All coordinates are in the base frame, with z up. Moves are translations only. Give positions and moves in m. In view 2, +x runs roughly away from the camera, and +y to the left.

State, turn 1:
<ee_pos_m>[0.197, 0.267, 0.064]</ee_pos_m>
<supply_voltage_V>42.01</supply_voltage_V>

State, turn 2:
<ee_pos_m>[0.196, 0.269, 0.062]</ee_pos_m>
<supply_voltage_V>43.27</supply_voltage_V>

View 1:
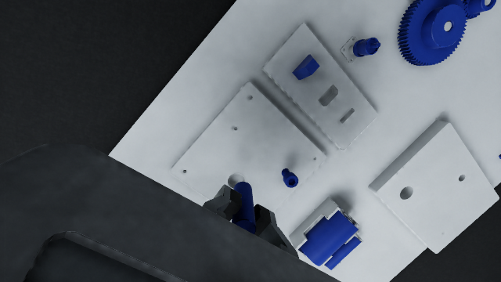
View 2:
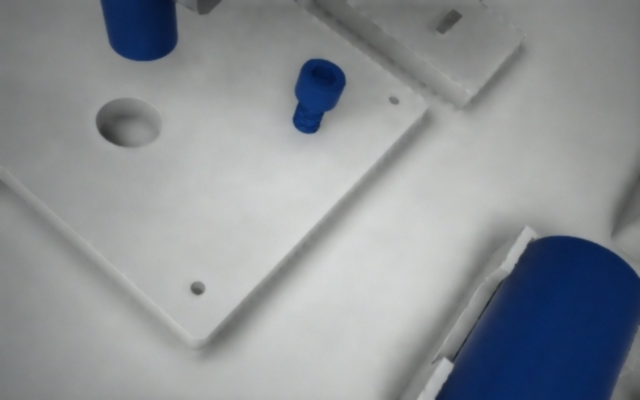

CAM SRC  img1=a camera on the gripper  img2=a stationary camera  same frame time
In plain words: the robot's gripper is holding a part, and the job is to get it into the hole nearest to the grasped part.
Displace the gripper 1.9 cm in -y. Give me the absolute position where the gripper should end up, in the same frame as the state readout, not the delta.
[0.196, 0.250, 0.062]
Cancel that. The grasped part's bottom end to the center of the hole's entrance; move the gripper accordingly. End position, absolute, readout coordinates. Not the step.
[0.191, 0.272, 0.036]
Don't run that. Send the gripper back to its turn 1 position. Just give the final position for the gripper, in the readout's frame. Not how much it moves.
[0.197, 0.267, 0.064]
